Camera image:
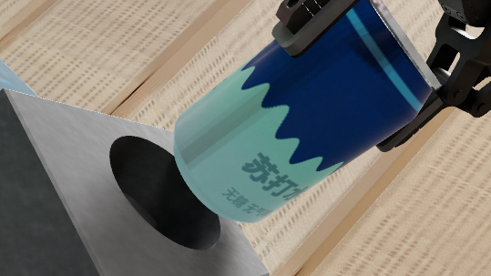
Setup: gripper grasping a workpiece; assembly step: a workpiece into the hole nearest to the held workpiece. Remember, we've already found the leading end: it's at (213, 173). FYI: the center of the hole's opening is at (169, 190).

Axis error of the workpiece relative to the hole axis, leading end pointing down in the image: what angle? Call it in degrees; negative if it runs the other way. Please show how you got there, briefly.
Leading end at (213, 173)
50 mm back along its center line: (290, 117)
If it were straight, that would be at (287, 109)
The difference has a component of 7.5 px down in the image
At about 2.08 px/mm, that's 7.5 / 2.08 = 3.6 mm
Its tail end leans asin(3.6 / 50) = 4° that way, so its leading end points up in the image
Answer: -4

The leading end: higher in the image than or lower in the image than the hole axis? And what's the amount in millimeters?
lower, 7.7 mm

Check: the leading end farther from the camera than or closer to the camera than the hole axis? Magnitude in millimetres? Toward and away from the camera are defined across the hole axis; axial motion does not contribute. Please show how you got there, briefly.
Leading end at (213, 173), hole at (169, 190)
Gap along the axis ≈ 17.7 mm
Pushed straight in, it lands at (188, 195)
Its miss has a component of 10.5 px farther from the camera
Scale that way ≈ 0.9 px/mm
Offset = 10.5 / 0.9 = 11.7 mm
Answer: farther, 11.7 mm

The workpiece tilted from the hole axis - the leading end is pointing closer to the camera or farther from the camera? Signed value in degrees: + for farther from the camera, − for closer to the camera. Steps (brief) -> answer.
If it were straight, the workpiece would be seen about 69° from end-on
It's seen about 61° from end-on
Its tail end leans 69 - 61 = 8° closer to the camera, so its leading end points farther from the camera
Answer: 8
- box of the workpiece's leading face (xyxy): [171, 128, 250, 221]
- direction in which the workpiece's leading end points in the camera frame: [-0.79, 0.55, 0.28]
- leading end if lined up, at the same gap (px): (196, 167)
